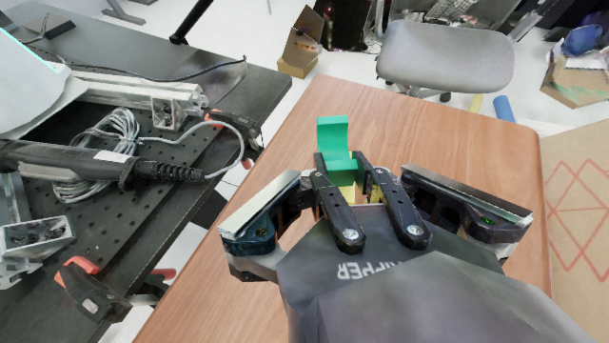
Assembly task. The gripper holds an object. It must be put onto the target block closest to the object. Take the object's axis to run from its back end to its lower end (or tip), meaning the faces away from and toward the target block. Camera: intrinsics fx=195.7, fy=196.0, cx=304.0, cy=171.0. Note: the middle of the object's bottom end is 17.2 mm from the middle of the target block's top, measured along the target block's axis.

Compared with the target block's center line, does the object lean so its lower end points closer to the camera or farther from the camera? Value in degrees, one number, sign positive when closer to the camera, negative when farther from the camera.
2

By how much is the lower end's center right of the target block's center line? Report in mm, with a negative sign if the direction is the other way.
-10.7

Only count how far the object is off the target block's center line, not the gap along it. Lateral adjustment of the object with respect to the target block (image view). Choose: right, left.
Right

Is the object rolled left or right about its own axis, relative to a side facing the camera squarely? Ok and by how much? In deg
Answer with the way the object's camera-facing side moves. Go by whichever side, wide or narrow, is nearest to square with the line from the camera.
Right, 13 deg

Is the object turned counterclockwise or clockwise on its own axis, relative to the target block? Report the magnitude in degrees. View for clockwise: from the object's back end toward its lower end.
Counterclockwise, 10 deg

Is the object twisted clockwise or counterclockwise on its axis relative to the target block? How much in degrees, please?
Counterclockwise, 10 deg

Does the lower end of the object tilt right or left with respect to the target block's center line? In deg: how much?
0 deg

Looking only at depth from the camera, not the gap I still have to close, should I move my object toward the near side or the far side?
Toward the near side.

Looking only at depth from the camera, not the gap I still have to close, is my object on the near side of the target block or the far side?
It's on the far side.

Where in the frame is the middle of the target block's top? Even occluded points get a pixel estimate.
(341, 174)

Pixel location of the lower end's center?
(333, 160)

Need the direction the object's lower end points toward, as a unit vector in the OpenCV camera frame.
[0.05, 0.52, 0.86]

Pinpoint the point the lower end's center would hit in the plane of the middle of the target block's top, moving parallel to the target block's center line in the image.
(331, 168)

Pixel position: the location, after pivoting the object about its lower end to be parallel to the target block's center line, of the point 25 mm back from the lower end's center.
(335, 144)
